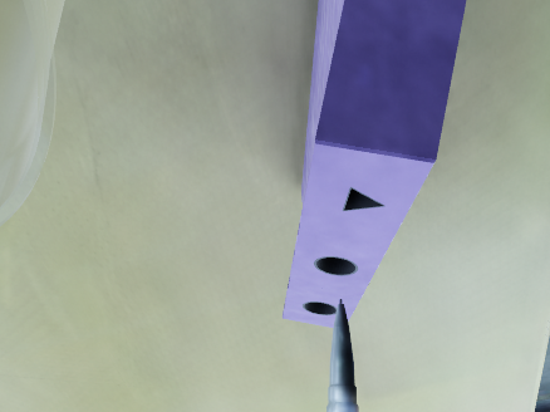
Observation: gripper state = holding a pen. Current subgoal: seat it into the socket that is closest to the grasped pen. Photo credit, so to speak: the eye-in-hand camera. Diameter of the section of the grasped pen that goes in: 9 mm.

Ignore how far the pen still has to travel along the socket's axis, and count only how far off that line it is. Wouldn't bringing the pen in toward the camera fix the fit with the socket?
No

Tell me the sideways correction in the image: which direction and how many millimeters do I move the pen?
Left, 3.2 mm

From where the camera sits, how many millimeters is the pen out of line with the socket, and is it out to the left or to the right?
3.2 mm, to the right

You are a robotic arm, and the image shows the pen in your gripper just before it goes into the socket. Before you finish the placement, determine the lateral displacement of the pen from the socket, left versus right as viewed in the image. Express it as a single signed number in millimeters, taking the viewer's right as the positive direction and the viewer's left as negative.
+3.2 mm

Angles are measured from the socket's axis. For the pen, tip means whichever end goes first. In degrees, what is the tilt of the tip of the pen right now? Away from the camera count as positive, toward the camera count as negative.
-7°

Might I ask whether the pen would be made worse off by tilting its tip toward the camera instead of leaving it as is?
Yes

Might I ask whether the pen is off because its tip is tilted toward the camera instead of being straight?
Yes

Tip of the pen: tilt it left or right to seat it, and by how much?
Right by 12°

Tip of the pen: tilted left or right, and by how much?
Left by 12°

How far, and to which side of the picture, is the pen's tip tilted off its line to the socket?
12° to the left
